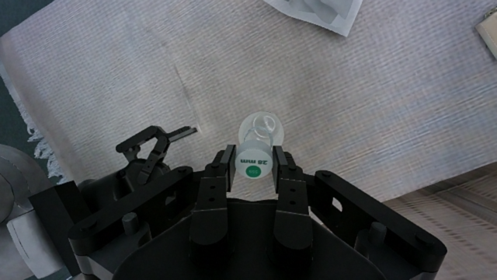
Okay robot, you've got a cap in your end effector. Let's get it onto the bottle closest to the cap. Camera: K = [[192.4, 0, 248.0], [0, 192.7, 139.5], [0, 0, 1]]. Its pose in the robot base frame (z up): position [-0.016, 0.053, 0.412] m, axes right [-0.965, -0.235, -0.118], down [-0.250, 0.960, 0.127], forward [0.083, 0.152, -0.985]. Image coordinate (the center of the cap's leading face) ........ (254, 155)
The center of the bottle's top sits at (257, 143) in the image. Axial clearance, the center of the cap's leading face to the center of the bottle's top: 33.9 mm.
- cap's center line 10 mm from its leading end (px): (253, 162)
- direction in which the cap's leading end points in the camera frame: [0.04, -0.51, 0.86]
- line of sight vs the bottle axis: 9 degrees
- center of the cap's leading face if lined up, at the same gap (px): (254, 149)

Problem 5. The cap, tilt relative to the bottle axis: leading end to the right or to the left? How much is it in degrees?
left, 4 degrees

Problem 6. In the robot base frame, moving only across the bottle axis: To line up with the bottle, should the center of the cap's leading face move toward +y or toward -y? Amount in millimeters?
-y, 4.8 mm

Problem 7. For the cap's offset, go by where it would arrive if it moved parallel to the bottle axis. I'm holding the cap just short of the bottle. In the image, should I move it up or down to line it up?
up

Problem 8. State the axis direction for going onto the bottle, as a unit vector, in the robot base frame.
[0.00, 0.00, -1.00]

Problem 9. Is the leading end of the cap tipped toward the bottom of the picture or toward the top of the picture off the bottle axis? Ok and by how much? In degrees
up, 23 degrees

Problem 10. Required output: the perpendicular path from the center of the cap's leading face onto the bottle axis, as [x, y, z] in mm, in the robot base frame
[1.0, -4.8, 0.0]
